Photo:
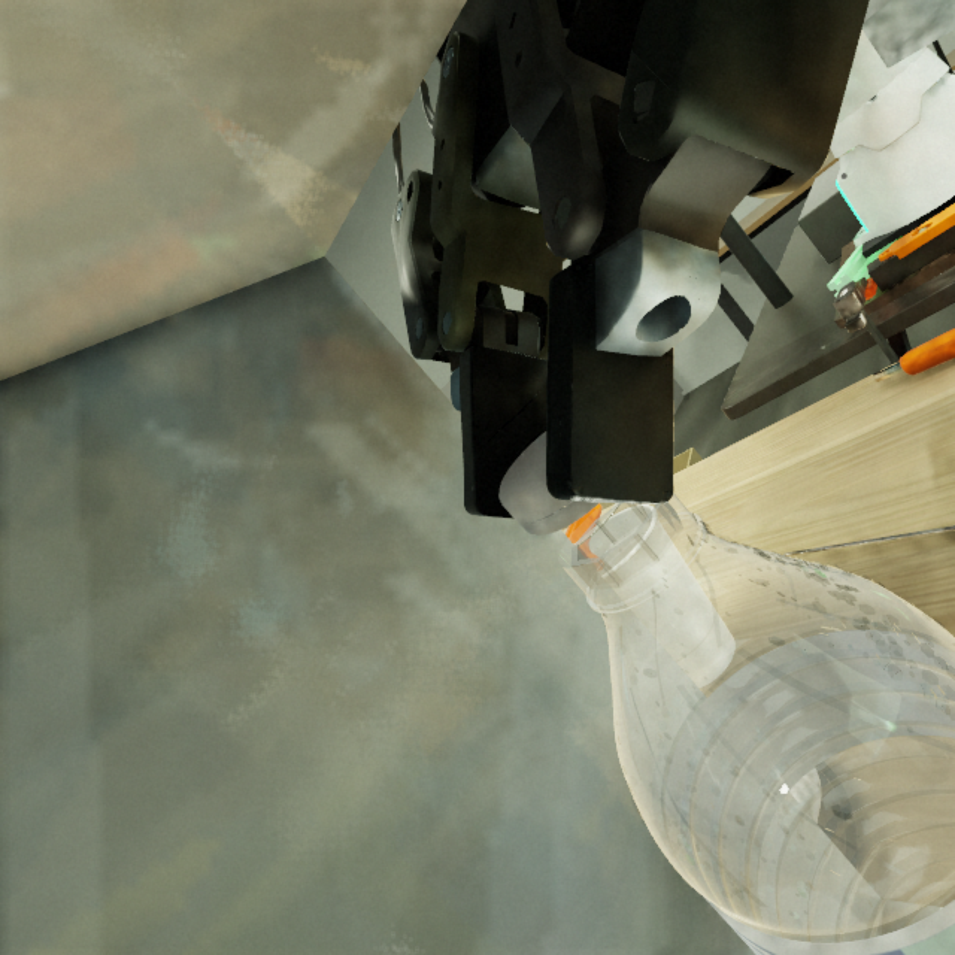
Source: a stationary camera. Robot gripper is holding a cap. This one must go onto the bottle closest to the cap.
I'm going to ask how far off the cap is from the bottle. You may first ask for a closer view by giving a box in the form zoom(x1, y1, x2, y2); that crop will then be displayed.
zoom(450, 400, 670, 620)
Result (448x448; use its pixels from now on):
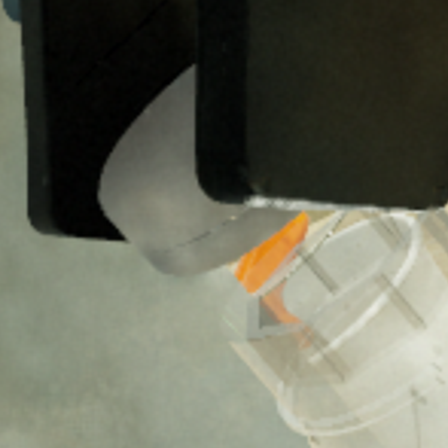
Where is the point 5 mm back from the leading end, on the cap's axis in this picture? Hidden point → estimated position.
(224, 140)
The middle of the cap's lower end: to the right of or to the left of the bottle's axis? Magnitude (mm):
Left, 0.4 mm
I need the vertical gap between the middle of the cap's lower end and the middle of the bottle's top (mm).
8.2 mm
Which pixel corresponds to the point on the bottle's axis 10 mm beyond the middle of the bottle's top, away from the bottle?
(262, 175)
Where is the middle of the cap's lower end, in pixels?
(257, 177)
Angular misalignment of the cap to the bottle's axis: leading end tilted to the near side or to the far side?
Far side
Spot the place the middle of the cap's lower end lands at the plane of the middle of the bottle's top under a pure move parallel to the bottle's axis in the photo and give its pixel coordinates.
(311, 240)
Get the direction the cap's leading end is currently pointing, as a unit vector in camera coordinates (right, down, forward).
[0.67, 0.70, 0.25]
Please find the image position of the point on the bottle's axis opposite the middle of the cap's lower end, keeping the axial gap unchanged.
(275, 191)
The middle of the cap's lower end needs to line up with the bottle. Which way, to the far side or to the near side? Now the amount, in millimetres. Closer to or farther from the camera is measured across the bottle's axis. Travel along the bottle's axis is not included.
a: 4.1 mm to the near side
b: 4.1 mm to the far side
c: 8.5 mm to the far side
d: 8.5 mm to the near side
d
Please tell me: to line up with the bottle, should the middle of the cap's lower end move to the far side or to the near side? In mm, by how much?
Near side, 8.5 mm
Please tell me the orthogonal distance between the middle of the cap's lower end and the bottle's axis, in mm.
8.5 mm
